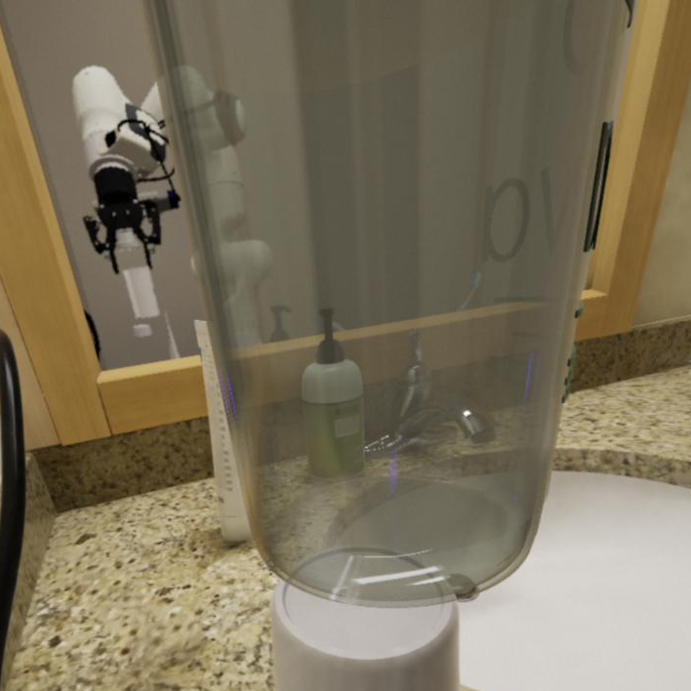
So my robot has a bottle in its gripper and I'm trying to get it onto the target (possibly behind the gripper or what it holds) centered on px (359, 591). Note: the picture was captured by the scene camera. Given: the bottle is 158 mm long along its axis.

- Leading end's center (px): x=383, y=526
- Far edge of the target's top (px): x=360, y=541
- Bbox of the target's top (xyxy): [270, 542, 456, 661]
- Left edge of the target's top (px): x=272, y=589
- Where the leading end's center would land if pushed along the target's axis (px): x=383, y=541
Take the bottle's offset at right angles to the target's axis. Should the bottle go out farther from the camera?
No
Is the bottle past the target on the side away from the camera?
Yes
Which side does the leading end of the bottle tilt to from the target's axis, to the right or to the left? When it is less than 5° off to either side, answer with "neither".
neither
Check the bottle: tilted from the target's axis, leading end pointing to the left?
No
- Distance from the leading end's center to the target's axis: 1.77 cm
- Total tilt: 2°
